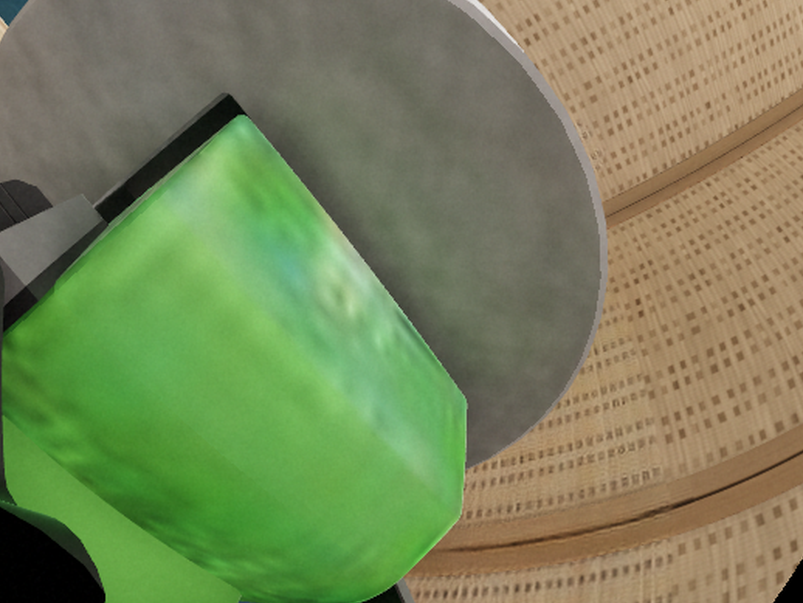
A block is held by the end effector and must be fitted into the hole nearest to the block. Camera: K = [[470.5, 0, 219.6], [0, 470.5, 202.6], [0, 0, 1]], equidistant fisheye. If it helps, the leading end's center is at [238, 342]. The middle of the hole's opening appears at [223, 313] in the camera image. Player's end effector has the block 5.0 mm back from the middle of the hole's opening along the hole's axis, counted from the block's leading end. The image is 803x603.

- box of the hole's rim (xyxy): [48, 89, 446, 428]
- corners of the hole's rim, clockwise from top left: [48, 246], [226, 89], [446, 382], [221, 428]
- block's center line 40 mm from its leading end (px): [134, 535]
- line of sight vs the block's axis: 49 deg
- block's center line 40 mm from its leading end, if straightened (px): [122, 532]
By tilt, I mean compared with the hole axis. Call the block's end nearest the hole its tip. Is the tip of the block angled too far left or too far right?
Too far left
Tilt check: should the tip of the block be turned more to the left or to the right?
right
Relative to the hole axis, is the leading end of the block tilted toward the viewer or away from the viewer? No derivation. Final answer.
away
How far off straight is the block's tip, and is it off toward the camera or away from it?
3°, away from the camera
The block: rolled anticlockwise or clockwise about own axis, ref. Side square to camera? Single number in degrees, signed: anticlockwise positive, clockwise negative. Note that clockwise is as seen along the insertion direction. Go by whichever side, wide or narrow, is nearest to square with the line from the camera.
-30
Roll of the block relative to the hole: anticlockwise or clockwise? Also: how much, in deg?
anticlockwise, 1 deg
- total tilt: 4 deg
